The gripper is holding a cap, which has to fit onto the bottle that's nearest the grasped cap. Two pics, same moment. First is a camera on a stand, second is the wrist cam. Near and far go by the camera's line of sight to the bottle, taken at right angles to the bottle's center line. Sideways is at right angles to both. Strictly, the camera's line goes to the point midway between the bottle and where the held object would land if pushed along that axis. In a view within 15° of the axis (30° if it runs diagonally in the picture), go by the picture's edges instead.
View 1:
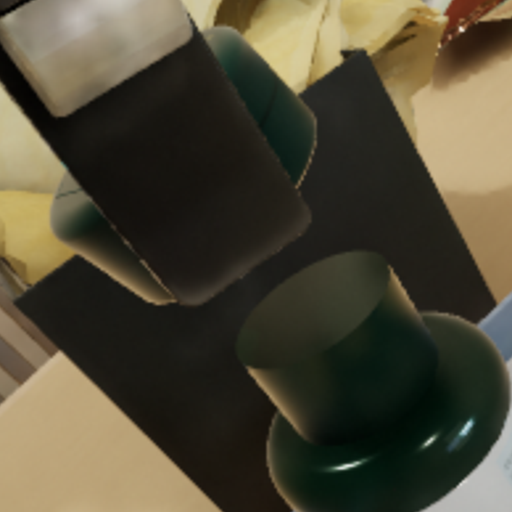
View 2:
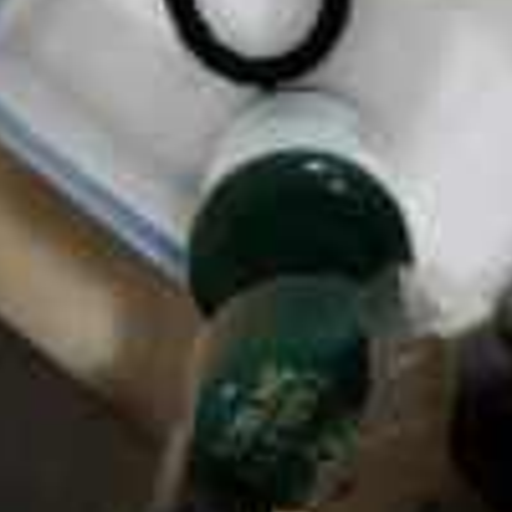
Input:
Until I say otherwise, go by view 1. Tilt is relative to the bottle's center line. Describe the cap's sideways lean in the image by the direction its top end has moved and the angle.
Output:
Left, 14°
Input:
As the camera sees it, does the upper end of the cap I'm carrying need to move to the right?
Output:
Yes
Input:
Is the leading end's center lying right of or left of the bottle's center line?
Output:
Left
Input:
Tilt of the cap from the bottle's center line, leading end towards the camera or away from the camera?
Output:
Away
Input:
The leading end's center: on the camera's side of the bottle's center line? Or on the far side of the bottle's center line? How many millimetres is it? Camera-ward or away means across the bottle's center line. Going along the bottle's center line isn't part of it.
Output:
Far side, 1 mm
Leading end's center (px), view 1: [227, 204]
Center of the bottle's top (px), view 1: [311, 307]
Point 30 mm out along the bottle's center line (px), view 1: [208, 158]
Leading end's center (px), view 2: [299, 369]
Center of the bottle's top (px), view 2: [300, 311]
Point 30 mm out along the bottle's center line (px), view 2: [299, 379]
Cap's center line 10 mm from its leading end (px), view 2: [308, 404]
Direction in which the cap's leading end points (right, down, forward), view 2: [-0.20, -0.58, 0.79]
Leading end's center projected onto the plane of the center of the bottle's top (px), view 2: [300, 319]
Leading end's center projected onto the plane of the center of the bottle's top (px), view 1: [302, 310]
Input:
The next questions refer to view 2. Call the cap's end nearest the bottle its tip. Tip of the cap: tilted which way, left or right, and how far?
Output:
9° to the left
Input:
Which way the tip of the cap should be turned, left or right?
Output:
It should be turned to the right.
